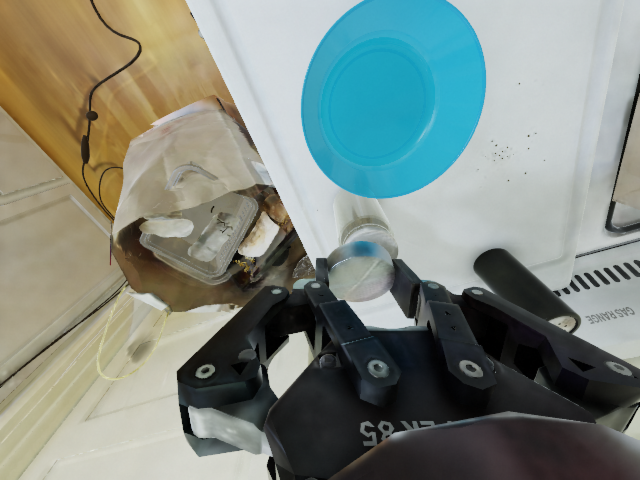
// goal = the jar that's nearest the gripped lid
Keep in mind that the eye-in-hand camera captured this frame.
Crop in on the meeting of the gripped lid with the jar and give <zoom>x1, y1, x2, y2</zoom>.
<zoom>290, 180, 450, 340</zoom>
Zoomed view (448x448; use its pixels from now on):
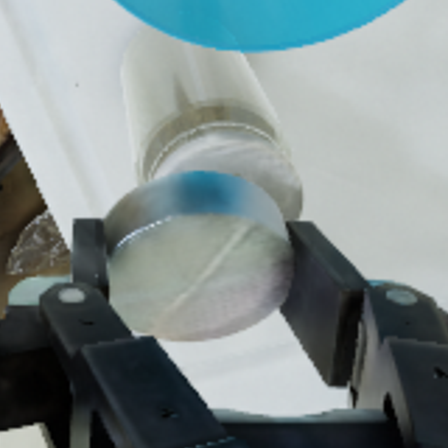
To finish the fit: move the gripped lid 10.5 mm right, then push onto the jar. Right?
No. Swing the gripped lid's back end 2° right and 9° toward the camera, pivoting on its leading end. Then make that move, and guide it straight on.
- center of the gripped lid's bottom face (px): [189, 239]
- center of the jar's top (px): [226, 210]
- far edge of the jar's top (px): [241, 268]
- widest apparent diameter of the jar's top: 157 px
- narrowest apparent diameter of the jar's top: 125 px
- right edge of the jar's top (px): [304, 190]
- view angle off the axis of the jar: 36°
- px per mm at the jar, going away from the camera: 3.3
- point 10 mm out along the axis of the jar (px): [234, 234]
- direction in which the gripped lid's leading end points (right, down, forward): [-0.01, -0.65, 0.76]
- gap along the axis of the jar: 7.8 mm
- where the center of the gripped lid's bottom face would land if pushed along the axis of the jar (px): [185, 220]
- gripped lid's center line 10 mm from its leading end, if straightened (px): [195, 266]
